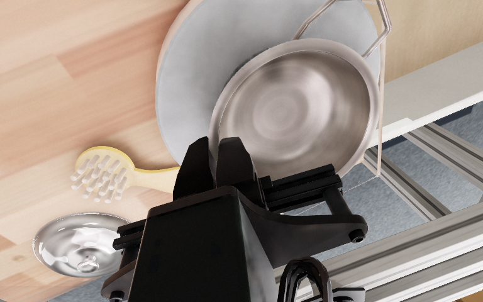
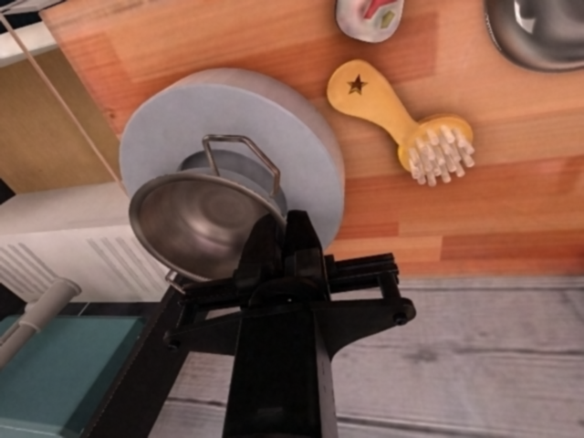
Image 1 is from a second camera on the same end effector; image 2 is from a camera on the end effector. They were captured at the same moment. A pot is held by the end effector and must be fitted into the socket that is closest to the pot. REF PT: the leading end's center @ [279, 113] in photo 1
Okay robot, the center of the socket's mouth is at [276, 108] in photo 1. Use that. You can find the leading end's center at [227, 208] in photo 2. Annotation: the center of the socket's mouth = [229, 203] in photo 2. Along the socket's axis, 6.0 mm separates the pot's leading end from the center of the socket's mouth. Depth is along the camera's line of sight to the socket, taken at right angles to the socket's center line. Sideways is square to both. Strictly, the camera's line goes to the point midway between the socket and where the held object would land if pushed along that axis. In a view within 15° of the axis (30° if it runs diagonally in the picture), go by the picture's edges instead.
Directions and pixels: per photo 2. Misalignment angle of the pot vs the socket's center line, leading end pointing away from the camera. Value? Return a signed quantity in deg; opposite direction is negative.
-2.3

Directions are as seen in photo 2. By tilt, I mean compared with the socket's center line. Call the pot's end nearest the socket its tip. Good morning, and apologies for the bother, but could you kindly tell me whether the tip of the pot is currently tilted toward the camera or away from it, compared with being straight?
Toward

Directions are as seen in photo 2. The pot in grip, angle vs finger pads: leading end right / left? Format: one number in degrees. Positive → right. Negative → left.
7.3

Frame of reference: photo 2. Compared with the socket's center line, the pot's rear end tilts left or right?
Right

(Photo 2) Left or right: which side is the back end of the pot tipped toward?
Right
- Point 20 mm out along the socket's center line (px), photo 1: [288, 123]
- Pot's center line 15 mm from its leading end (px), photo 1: [288, 123]
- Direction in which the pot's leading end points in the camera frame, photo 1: [-0.21, -0.51, 0.84]
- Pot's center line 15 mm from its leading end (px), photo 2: [220, 224]
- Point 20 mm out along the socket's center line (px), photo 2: [219, 222]
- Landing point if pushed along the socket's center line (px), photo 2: [230, 202]
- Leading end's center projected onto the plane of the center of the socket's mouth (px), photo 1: [276, 109]

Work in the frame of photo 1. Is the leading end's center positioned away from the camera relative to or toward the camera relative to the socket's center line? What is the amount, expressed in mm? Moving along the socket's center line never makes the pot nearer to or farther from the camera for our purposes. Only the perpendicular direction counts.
0 mm
